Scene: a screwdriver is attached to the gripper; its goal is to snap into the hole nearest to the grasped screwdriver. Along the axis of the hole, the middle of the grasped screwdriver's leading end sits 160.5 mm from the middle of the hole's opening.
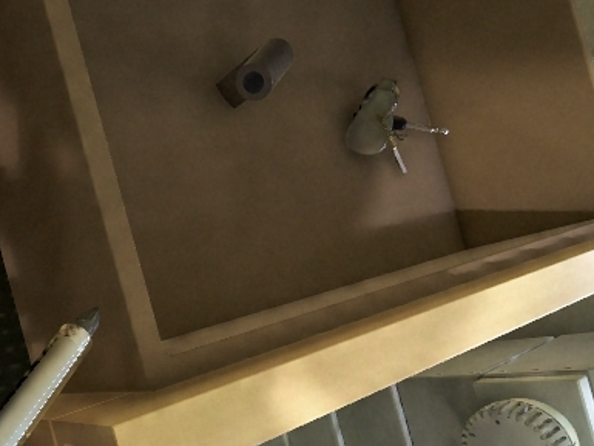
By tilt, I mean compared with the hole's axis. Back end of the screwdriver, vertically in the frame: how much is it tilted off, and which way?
3.4°, up
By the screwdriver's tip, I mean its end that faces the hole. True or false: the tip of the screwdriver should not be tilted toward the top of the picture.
False
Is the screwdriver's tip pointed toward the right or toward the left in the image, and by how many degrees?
Toward the left, 3.0°
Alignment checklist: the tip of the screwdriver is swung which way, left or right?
left
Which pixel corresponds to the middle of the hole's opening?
(253, 82)
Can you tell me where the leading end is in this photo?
(98, 307)
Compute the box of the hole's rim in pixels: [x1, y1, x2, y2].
[242, 71, 264, 93]
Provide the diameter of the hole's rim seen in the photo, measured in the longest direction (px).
22 px
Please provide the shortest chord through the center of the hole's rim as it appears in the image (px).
21 px
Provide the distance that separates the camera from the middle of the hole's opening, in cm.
28.4 cm
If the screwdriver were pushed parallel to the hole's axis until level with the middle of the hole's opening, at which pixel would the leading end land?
(276, 82)
